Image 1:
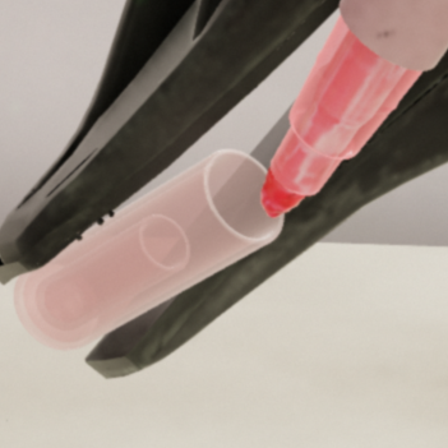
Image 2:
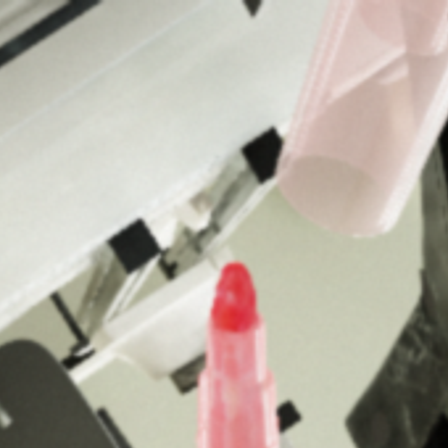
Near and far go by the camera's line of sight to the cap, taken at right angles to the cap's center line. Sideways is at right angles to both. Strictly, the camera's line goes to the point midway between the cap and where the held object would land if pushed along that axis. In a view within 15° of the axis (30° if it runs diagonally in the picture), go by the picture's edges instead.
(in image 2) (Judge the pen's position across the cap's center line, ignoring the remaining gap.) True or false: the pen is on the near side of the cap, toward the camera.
True
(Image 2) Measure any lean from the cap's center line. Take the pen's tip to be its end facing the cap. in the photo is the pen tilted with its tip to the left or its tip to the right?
left
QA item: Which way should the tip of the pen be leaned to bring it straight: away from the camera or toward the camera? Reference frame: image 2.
The tip should be leaned 12° toward the camera.
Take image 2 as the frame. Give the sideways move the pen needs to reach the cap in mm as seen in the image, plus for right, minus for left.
+7 mm
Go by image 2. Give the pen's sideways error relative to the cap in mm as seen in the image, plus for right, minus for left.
-7 mm
